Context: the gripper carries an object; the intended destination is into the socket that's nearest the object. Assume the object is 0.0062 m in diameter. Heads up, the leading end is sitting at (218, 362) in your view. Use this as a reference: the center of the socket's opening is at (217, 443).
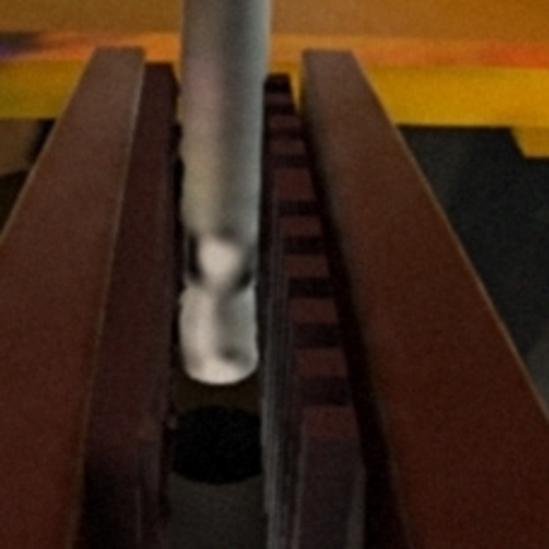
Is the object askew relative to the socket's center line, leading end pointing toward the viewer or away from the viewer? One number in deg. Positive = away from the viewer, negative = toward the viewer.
0
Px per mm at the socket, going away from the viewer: 7.9
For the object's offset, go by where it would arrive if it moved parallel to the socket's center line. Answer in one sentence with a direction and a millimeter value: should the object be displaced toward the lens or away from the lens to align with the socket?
It should be displaced 4.2 mm toward the lens.
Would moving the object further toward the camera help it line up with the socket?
Yes
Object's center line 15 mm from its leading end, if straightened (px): (220, 201)
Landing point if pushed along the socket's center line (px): (217, 411)
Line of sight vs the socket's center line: 49°
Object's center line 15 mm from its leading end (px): (221, 201)
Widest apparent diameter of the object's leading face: 76 px
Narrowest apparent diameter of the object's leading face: 44 px
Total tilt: 0°
